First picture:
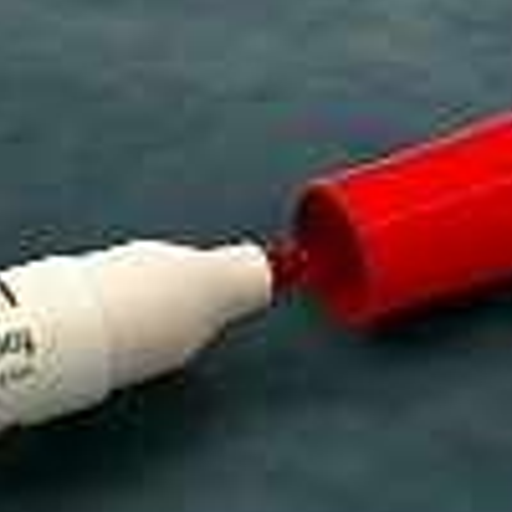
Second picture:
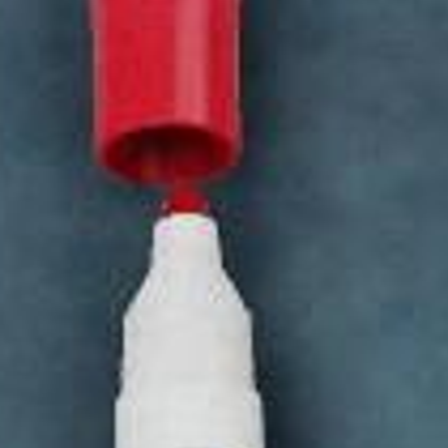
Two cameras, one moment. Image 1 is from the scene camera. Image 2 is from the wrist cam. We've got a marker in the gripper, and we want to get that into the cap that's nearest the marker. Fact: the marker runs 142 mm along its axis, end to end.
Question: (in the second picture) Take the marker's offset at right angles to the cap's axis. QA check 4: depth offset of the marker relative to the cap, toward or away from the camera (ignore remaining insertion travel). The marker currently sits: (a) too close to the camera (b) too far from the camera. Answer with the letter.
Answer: a

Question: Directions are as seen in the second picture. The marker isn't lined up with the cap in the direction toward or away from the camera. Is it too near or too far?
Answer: Too near

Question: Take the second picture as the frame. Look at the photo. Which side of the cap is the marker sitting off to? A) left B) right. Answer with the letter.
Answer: B

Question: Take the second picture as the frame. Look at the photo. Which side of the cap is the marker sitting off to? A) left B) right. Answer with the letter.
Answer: B

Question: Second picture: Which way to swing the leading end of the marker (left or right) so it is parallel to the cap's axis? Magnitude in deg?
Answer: 1 degree left

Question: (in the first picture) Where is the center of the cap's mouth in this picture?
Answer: (330,253)

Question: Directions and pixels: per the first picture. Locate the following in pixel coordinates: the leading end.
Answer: (306,258)

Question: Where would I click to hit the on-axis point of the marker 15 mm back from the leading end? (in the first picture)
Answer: (179,297)

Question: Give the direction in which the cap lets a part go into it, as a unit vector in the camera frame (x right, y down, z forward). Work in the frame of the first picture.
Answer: [0.87, -0.19, 0.45]

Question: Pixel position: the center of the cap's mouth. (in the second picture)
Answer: (168,155)

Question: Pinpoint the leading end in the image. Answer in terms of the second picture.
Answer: (185,179)

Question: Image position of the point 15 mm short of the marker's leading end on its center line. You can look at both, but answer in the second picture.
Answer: (186,303)

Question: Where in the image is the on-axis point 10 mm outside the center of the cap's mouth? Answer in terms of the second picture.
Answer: (169,235)

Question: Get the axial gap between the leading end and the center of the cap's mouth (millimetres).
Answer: 4.0

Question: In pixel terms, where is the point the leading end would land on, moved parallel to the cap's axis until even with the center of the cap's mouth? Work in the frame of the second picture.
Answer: (184,148)

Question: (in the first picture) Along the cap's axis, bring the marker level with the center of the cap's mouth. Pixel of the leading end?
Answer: (339,248)
